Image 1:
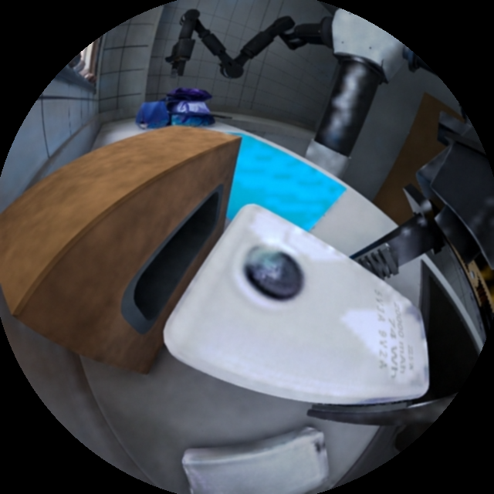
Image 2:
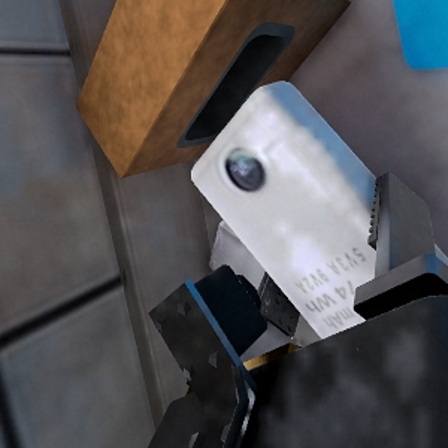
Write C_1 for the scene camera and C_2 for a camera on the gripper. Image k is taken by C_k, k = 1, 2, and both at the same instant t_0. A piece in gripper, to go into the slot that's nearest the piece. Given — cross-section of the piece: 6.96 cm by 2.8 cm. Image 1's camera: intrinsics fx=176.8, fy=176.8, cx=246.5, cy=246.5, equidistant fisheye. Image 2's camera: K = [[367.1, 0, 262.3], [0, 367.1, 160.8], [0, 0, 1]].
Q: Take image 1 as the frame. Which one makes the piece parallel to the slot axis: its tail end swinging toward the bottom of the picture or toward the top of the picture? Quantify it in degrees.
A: up, 7 degrees
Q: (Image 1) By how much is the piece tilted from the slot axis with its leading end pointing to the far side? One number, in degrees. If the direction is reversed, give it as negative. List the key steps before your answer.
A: If it were straight, the piece would be seen about 77° from end-on
It's seen about 83° from end-on
Its tail end leans 83 - 77 = 6° to the far side, so its leading end points to the near side
So: -6
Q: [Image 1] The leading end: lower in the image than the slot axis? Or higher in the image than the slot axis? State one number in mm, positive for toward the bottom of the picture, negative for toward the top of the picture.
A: +3.1
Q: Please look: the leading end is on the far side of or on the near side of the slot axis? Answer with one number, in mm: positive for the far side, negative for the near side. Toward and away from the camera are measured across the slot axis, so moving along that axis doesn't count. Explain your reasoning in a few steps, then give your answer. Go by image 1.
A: Image 1: leading end at (206, 263), slot at (186, 247)
Image 2: leading end at (231, 126), slot at (232, 92)
Let g be the gap along the axis, d the offset away from image 1's camera, and s the offset downward in image 1
s ≈ 3.1 mm
In image 1 it looks 9.3 mm out along the axis: 0.93 g + 0.36 d - 0.01 s = 9.3
In image 2 it looks -10.7 mm across the axis (right is positive): 0.94 d - 0.34 s = -10.7
Solving: g = 14.0 mm, d = -10.3 mm
So: -10.3
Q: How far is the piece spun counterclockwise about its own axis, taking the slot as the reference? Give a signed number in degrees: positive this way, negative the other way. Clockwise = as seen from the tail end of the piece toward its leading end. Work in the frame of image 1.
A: +2
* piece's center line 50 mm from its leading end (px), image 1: (317, 317)
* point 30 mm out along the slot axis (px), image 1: (249, 271)
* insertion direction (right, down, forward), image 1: [-0.94, -0.35, 0.04]
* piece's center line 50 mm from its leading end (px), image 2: (299, 206)
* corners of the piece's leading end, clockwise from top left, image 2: (256, 84), (281, 77), (213, 157), (187, 170)
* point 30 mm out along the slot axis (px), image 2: (268, 138)
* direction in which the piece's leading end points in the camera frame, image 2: [-0.65, -0.76, 0.11]
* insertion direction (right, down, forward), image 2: [-0.59, -0.77, 0.25]
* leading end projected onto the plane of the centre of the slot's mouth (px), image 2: (215, 105)
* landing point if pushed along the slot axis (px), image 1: (175, 250)
